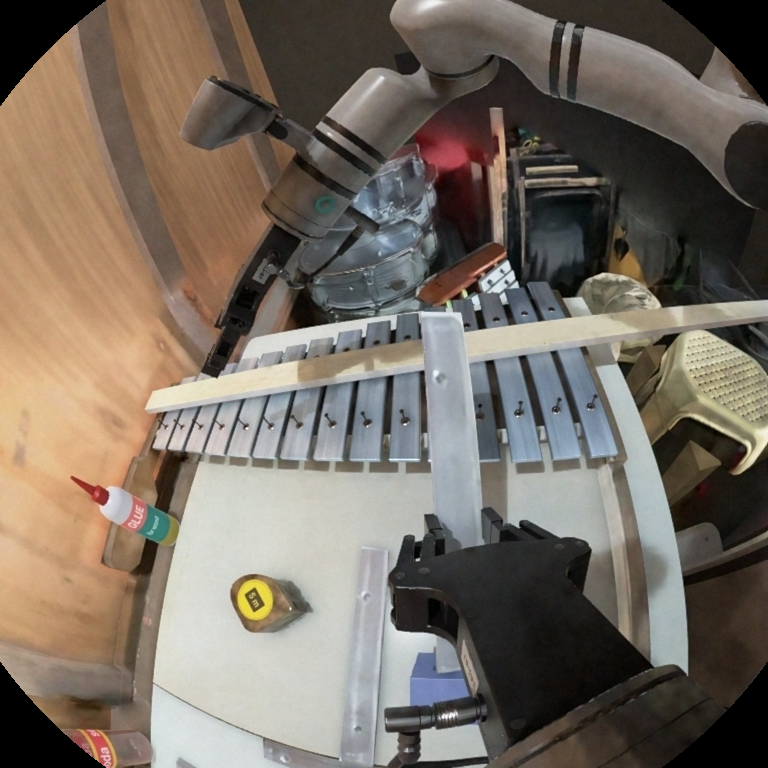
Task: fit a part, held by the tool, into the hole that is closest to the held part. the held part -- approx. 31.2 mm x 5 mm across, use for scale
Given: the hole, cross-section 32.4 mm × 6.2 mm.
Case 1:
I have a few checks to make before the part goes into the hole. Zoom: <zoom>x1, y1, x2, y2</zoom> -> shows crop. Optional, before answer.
<zoom>430, 620, 530, 720</zoom>
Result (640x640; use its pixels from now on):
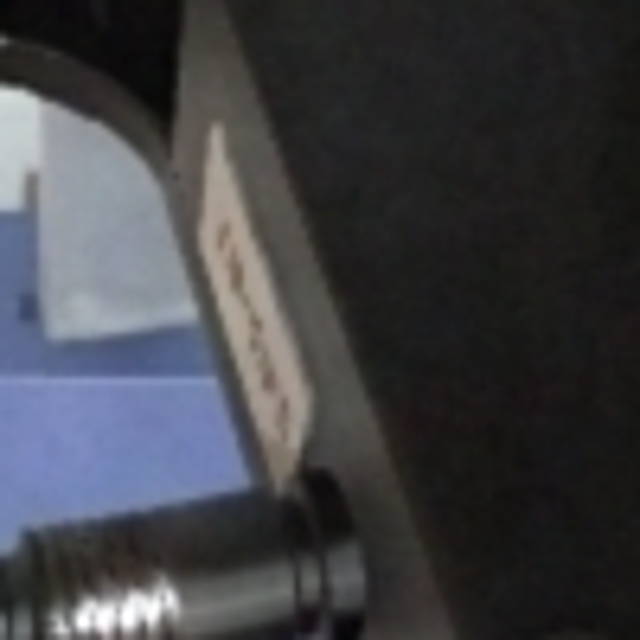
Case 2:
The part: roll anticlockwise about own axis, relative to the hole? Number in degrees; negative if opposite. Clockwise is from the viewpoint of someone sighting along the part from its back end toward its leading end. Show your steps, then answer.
Across its leading end, its midline runs from (47, 340) to (336, 289)
Matched to the hole, that would run from (46, 317) to (343, 311)
So it's rolled about 16° anticlockwise
Answer: 16
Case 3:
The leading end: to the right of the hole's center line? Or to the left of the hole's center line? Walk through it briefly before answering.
Leading end at (194, 317), hole at (163, 308)
Gap along the axis ≈ 4.5 mm
Pushed straight in, it lands at (192, 347)
Its miss has a component of 30.9 px to the right
Scale that way ≈ 9.45 px/mm
Offset = 30.9 / 9.45 = 3.3 mm
Answer: Right
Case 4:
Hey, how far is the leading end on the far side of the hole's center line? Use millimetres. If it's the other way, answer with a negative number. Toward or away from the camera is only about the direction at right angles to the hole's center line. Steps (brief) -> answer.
Leading end at (194, 317), hole at (163, 308)
Gap along the axis ≈ 4.5 mm
Pushed straight in, it lands at (192, 347)
Its miss has a component of 39.6 px nearer to the camera
Scale that way ≈ 5.03 px/mm
Offset = 39.6 / 5.03 = 7.9 mm
Answer: -7.9
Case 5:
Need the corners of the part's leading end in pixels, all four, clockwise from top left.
(43, 327), (329, 278), (343, 301), (52, 352)
